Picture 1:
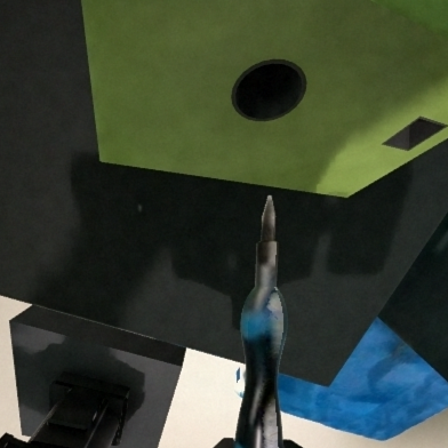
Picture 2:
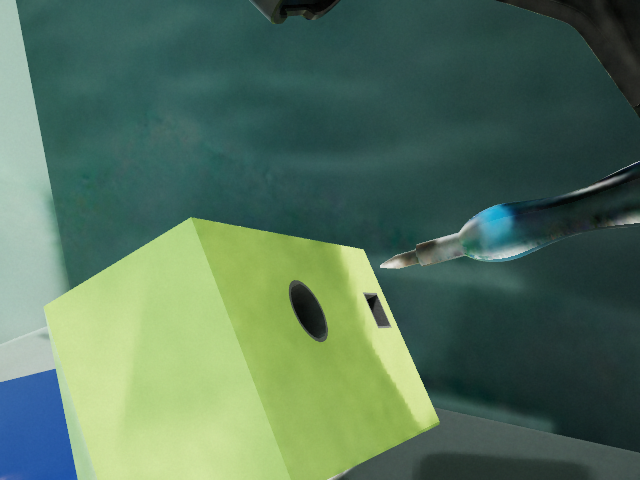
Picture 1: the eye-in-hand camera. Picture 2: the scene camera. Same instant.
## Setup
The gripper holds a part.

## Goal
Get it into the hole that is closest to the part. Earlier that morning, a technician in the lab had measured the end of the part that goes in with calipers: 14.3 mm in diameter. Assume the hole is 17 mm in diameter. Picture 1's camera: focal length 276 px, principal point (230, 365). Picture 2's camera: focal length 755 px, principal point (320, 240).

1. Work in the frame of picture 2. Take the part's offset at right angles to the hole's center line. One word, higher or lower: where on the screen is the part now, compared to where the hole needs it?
higher
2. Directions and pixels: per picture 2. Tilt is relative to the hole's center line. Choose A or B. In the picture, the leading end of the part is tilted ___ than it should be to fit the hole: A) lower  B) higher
B
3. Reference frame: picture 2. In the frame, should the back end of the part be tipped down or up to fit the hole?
up
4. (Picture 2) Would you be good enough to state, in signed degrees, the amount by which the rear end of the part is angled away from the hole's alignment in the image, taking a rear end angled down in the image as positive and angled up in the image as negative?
+12°
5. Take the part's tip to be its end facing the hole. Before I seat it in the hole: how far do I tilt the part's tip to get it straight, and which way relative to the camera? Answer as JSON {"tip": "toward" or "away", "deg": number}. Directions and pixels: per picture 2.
{"tip": "toward", "deg": 2}
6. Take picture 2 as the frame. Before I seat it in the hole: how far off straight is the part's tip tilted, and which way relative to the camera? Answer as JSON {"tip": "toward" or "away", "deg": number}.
{"tip": "away", "deg": 2}
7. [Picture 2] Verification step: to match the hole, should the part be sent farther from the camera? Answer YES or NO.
YES
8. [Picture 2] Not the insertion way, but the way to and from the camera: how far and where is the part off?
1 mm too close to the camera
